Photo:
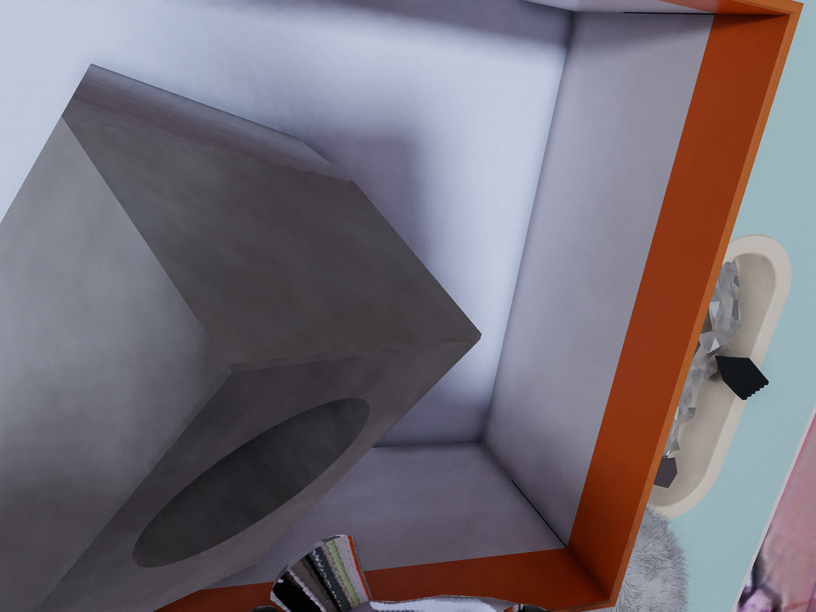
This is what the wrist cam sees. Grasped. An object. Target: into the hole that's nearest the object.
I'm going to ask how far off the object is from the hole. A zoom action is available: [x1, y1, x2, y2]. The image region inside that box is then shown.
[130, 152, 590, 612]
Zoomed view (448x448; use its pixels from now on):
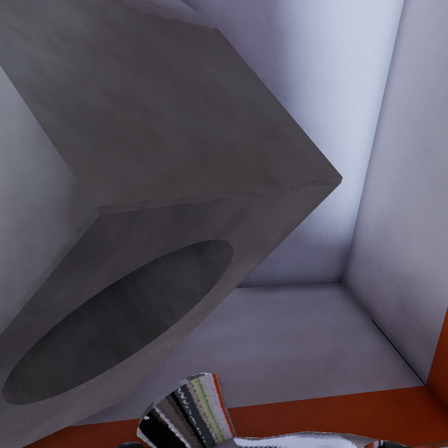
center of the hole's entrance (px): [127, 322]
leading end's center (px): [175, 400]
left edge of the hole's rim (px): [8, 403]
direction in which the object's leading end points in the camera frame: [-0.59, -0.65, 0.48]
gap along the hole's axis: 12.2 mm
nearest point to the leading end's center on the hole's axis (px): [175, 397]
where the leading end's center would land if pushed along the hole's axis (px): [128, 326]
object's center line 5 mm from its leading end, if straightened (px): [196, 432]

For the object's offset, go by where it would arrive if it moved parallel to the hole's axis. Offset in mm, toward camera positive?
-2.0 mm

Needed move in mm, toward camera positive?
2.0 mm

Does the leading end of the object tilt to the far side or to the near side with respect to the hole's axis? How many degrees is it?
10° to the far side

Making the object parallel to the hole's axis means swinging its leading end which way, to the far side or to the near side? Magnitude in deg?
10° to the near side

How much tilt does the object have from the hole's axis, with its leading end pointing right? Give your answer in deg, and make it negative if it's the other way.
0
